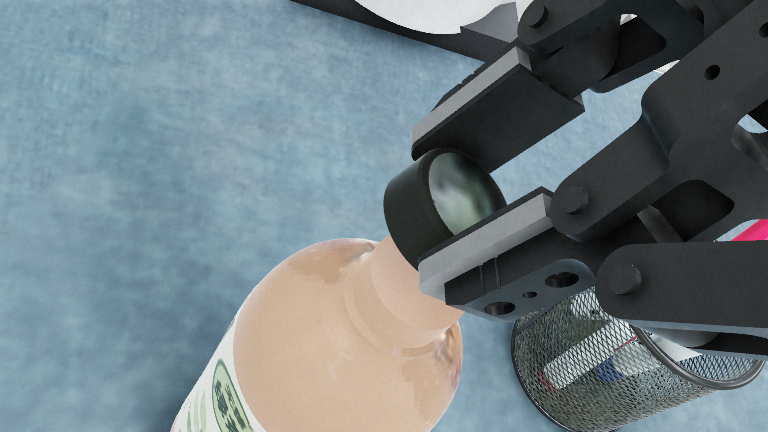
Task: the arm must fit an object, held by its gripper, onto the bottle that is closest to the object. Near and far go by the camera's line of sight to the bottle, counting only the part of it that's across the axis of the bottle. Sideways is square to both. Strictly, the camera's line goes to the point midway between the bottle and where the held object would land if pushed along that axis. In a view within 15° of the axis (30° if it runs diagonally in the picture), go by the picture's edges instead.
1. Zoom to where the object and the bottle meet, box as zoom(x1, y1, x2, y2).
zoom(280, 60, 620, 400)
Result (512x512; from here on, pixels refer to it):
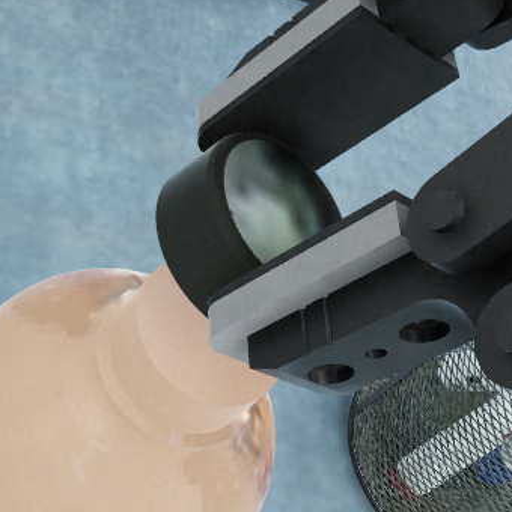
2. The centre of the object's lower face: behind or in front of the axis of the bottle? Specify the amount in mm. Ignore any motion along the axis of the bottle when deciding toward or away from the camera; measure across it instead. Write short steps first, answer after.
Leading end at (224, 253), bottle at (213, 328)
Gap along the axis ≈ 4.6 mm
Pushed straight on, it lands at (211, 267)
Its miss has a component of 43.7 px away from the viewer
Scale that way ≈ 4.86 px/mm
Offset = 43.7 / 4.86 = 9.0 mm
=> behind, 9.0 mm
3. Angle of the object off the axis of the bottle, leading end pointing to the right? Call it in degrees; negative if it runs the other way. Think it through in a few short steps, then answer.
Leading end at (224, 253)
10 mm back along its center line: (266, 227)
If it were straight, that would be at (252, 222)
The difference has a component of 13.8 px to the right
At about 6.5 px/mm, that's 13.8 / 6.5 = 2.1 mm
Its rear end leans asin(2.1 / 10) = 12° that way, so its leading end points to the left
=> -12
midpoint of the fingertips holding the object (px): (273, 224)
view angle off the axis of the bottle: 37 deg
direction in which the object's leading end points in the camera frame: [-0.62, 0.42, 0.66]
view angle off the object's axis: 51 deg
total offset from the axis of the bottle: 11.4 mm
